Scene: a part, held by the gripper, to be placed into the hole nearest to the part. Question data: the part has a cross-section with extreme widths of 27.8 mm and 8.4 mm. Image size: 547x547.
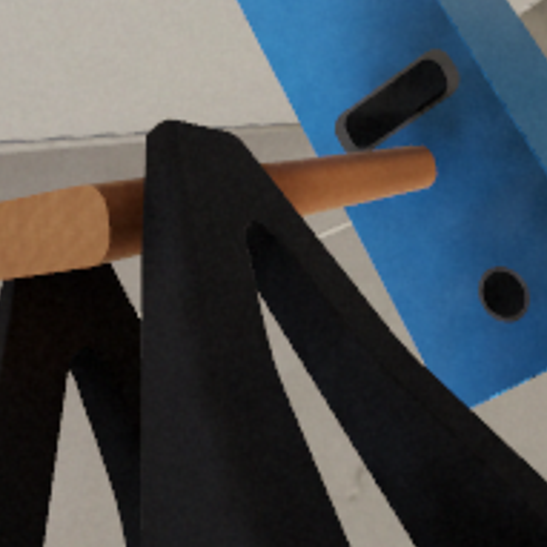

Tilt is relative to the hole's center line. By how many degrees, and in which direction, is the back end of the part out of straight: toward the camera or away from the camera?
3°, toward the camera

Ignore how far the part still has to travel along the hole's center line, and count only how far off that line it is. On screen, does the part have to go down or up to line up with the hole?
Up

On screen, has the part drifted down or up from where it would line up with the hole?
Down

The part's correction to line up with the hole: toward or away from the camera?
Away

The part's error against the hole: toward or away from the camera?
Toward

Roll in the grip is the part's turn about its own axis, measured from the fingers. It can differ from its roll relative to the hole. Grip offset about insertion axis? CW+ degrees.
+19°

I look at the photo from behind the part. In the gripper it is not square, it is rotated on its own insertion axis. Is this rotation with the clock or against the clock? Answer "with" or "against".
with

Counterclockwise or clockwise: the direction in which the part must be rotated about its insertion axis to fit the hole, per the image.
counterclockwise
